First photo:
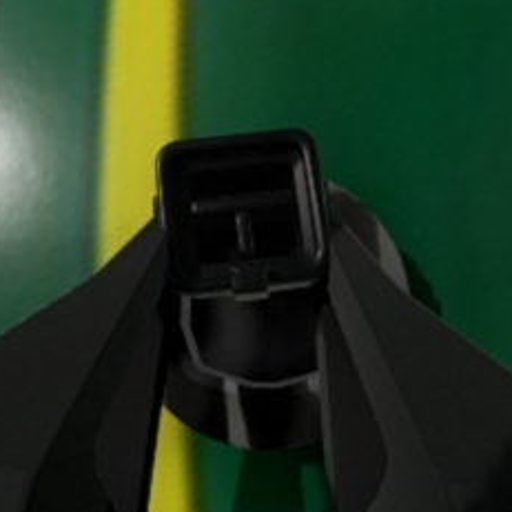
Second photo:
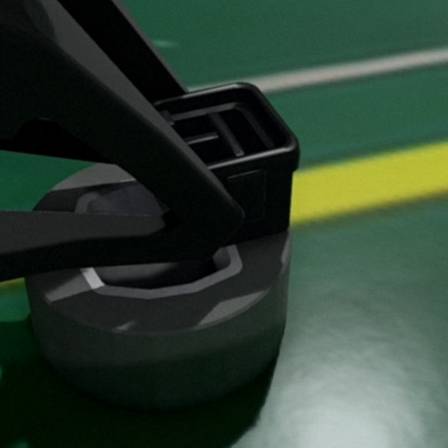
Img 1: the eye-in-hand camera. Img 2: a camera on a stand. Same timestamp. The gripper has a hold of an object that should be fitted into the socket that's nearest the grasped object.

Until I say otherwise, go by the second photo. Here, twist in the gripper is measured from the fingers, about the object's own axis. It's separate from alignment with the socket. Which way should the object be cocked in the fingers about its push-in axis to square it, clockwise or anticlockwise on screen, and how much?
clockwise, 9.0°
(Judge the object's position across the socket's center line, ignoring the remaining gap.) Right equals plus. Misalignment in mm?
14.3 mm
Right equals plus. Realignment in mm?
-14.3 mm
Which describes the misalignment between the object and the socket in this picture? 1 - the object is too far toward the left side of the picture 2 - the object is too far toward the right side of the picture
2
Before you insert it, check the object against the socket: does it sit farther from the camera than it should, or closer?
Farther
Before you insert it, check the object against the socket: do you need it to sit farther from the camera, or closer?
Closer
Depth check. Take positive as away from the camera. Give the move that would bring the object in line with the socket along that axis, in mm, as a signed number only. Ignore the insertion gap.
-7.4
